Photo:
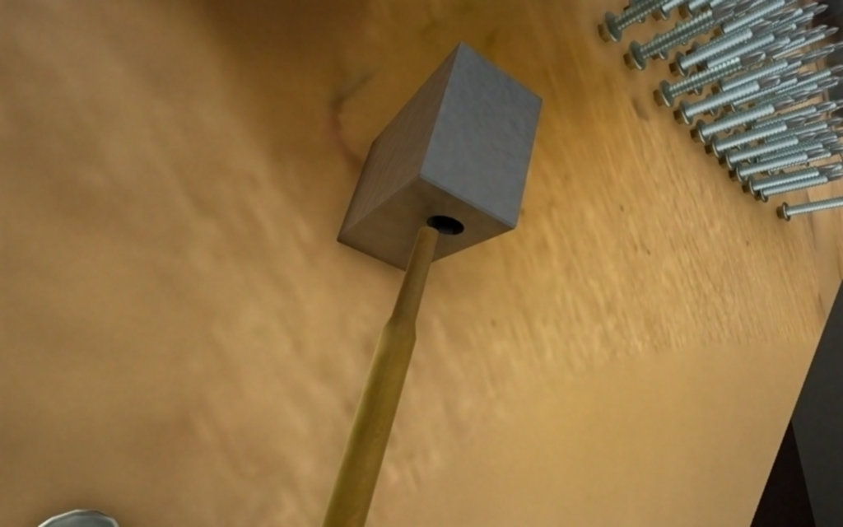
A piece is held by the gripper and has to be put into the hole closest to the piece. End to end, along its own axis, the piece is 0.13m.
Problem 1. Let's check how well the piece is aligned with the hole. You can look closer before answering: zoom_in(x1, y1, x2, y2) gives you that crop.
zoom_in(320, 170, 560, 410)
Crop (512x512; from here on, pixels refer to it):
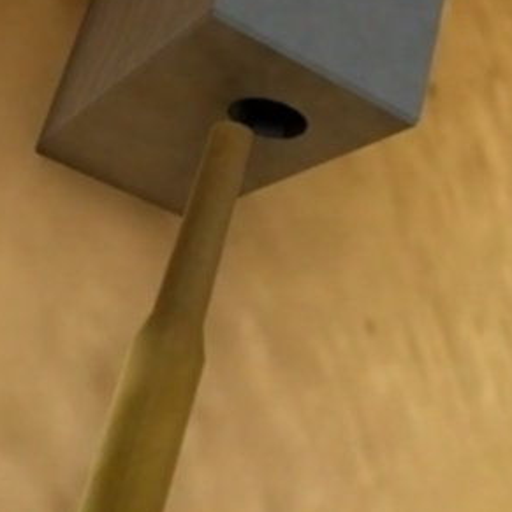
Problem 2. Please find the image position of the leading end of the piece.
x=233, y=129
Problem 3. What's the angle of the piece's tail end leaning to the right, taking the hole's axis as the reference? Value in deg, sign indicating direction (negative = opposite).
-0.5
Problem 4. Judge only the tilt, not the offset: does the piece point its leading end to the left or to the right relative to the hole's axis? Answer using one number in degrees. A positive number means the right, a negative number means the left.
0.5
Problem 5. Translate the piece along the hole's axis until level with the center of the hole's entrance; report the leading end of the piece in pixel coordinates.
x=238, y=111
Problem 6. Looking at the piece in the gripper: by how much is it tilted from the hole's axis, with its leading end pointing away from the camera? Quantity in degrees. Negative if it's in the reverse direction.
-4.8
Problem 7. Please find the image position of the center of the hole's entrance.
x=267, y=119
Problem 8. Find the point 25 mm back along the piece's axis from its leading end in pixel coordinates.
x=148, y=418
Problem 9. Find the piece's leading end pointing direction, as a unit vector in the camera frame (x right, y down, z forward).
[0.27, -0.92, 0.27]
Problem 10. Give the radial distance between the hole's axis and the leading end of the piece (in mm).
2.6 mm
